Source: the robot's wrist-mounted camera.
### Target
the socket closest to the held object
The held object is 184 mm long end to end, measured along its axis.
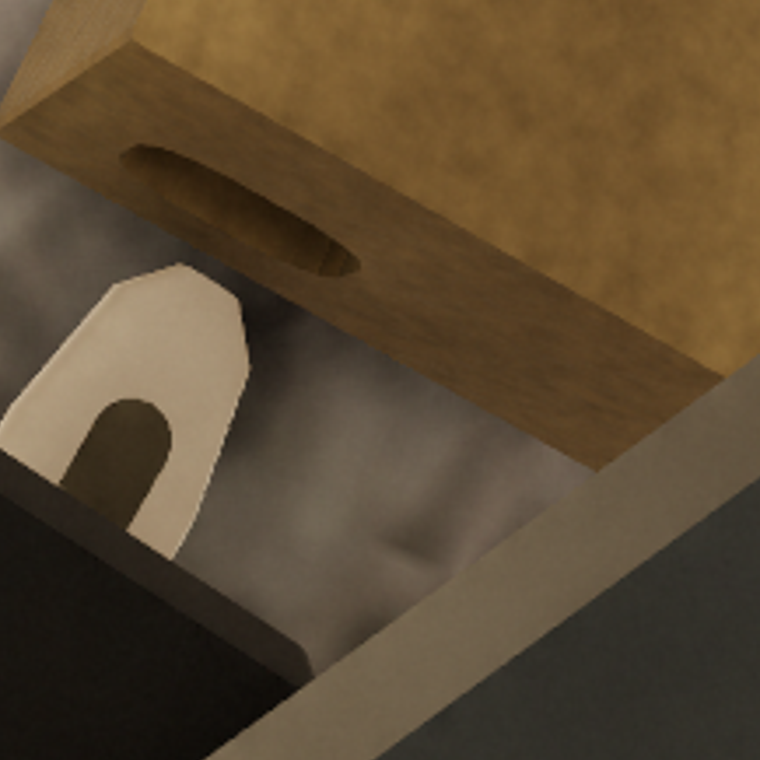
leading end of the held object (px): [207, 282]
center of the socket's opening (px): [238, 212]
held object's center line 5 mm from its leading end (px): [164, 357]
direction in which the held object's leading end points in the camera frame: [0.52, -0.81, 0.26]
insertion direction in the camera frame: [0.43, -0.82, 0.37]
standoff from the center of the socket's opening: 2.5 mm
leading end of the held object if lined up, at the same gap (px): [221, 251]
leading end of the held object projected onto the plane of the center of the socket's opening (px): [224, 245]
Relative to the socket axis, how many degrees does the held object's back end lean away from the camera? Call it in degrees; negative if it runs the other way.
6.1
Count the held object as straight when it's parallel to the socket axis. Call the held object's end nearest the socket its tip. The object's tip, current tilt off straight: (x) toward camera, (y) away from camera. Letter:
x
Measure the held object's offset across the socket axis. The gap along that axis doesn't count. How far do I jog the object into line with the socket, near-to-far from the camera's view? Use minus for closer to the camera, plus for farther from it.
-7.3 mm
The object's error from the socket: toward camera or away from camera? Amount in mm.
Away from camera, 7.3 mm.
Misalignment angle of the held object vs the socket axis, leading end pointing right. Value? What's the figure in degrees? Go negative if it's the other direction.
6.0
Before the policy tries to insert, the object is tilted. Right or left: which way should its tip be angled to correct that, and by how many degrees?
Left, 6.0 degrees
